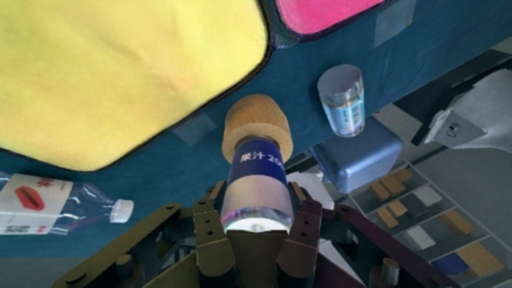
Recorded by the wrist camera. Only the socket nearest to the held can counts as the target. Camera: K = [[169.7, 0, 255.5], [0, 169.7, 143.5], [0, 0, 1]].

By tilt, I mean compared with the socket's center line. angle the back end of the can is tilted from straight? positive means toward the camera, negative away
+13°
